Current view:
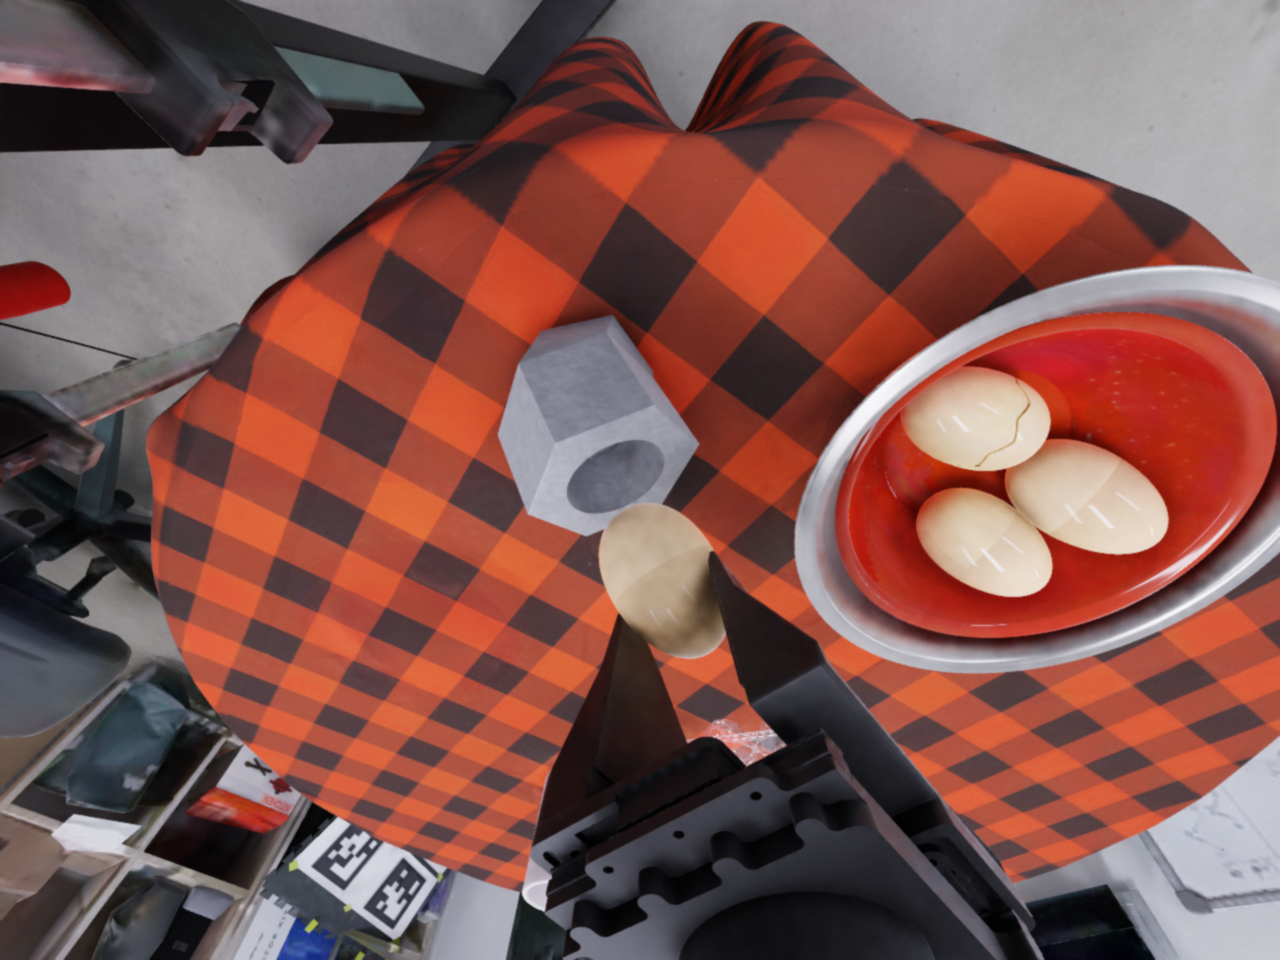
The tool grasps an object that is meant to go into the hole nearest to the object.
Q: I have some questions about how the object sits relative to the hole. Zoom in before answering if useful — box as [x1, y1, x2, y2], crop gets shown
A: [400, 370, 780, 750]
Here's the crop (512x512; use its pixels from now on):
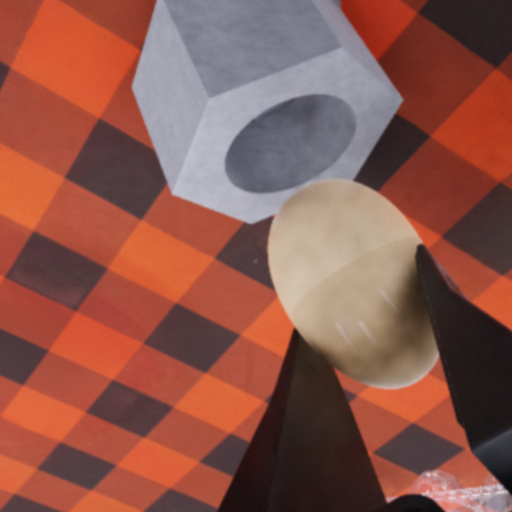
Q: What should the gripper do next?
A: Tilt the object's back end 4 degrees to the left and 14 degrees nearer to the camera, pivoting on its leading end. Move the object 4.1 mm to the right. Then push it straight in.
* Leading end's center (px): [300, 191]
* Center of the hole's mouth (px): [292, 146]
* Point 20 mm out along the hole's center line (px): [317, 193]
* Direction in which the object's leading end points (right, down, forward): [-0.51, -0.79, 0.34]
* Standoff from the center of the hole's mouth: 16.2 mm
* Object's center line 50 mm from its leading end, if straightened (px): [373, 331]
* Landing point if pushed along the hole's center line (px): [281, 153]
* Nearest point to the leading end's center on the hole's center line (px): [312, 184]
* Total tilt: 14 degrees
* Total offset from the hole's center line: 4.2 mm
